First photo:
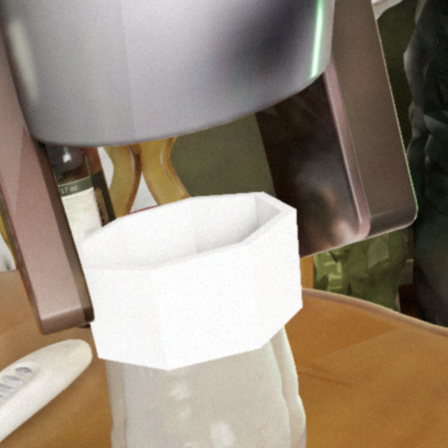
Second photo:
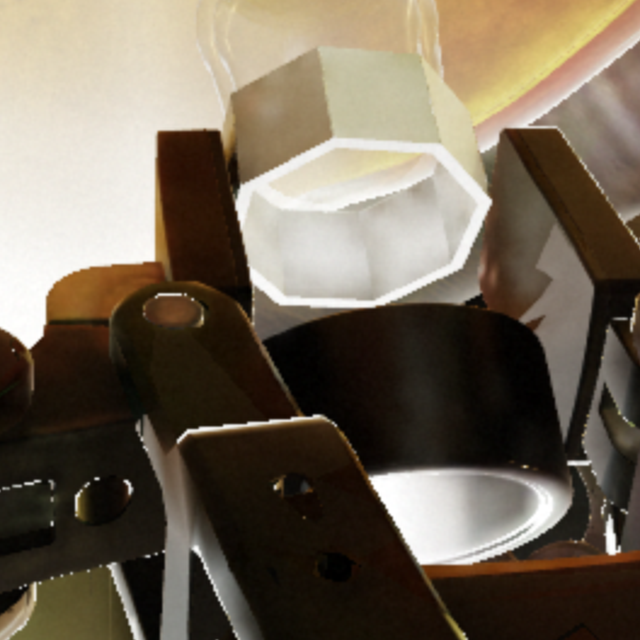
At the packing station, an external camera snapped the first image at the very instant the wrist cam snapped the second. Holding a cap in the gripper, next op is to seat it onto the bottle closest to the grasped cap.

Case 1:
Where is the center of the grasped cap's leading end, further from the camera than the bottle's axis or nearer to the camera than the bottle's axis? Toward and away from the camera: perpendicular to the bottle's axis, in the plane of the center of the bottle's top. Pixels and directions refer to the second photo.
Further

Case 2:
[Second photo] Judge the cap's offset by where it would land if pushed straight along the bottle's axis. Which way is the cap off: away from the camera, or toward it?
away

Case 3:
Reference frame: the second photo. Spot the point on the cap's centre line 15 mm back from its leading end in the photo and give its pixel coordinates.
(396, 511)

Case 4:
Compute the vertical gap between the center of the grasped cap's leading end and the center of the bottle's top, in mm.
17.4 mm

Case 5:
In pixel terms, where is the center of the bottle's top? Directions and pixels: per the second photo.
(357, 228)

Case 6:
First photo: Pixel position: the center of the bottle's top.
(173, 228)

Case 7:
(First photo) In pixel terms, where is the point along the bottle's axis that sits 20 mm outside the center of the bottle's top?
(148, 72)

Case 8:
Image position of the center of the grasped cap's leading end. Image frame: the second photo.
(379, 377)

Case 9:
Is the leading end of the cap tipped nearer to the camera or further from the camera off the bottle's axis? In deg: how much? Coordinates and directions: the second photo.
Nearer, 9.4 degrees

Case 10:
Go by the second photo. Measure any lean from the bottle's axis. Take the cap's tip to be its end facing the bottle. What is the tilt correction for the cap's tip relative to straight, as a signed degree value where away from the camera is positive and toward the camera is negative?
+9.4°

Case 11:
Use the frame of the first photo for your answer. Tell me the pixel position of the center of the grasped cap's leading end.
(165, 93)

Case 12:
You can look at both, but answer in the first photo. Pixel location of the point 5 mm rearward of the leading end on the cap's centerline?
(161, 47)

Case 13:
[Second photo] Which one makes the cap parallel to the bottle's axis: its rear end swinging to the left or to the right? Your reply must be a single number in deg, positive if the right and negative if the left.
+1.2

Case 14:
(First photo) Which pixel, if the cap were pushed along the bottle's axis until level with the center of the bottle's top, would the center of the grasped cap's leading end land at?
(186, 232)

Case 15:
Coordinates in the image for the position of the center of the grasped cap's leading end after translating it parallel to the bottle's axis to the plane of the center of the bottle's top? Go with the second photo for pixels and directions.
(359, 248)

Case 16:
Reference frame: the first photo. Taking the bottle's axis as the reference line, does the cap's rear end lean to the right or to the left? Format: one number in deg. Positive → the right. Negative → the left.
+3.6

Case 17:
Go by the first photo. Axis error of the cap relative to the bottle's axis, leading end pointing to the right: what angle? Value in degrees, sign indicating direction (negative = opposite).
-3.6
